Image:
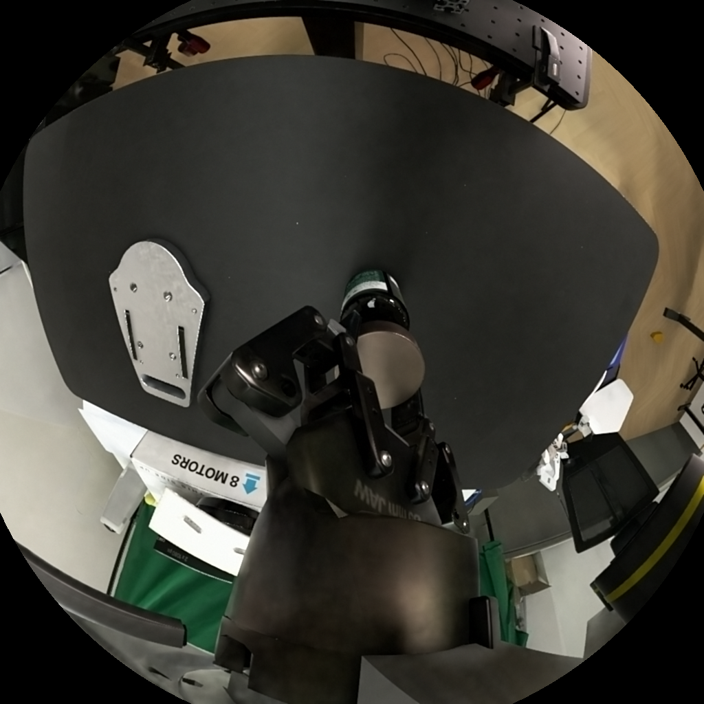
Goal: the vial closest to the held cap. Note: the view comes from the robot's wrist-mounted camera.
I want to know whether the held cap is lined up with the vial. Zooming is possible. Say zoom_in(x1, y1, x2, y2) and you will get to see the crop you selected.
zoom_in(310, 260, 460, 410)
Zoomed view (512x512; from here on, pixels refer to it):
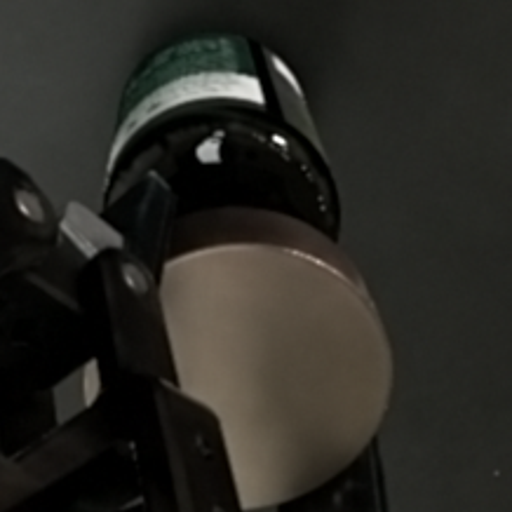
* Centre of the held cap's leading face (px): (232, 340)
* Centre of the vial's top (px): (226, 276)
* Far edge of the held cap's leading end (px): (242, 455)
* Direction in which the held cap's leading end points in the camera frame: [0.03, -0.45, 0.89]
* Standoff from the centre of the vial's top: 44 mm
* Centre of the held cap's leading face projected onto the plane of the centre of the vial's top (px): (222, 235)
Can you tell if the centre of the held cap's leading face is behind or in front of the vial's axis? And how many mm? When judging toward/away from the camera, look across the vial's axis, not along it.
11 mm in front
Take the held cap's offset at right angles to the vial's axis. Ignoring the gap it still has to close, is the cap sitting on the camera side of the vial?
Yes
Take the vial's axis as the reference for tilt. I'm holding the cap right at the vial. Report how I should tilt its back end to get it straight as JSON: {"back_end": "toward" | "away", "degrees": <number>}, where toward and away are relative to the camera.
{"back_end": "away", "degrees": 5}
